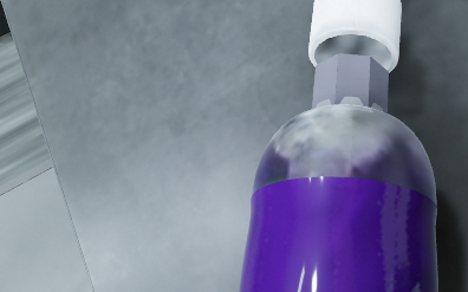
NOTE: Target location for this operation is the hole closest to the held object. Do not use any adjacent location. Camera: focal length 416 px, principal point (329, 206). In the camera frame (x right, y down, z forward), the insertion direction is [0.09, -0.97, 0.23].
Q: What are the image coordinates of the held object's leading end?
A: (350, 77)
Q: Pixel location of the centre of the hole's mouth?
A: (353, 59)
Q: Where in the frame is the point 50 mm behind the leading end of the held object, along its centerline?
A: (341, 247)
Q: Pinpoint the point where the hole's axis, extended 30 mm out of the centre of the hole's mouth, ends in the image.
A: (345, 153)
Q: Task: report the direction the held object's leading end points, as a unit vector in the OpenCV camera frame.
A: [0.06, -0.95, 0.30]
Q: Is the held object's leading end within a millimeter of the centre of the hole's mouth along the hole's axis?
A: no
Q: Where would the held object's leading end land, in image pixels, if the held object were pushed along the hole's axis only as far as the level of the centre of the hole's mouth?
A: (352, 53)
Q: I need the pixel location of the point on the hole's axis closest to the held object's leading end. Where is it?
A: (351, 82)
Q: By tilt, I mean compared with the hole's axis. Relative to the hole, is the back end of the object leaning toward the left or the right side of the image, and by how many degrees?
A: Toward the right side, 2 degrees
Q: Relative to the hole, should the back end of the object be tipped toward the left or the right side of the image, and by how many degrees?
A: Toward the left side, 2 degrees
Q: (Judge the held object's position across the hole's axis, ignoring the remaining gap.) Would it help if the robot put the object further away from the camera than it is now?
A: Yes
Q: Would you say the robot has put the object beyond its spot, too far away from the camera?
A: No
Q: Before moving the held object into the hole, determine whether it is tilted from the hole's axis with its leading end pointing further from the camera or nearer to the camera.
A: further
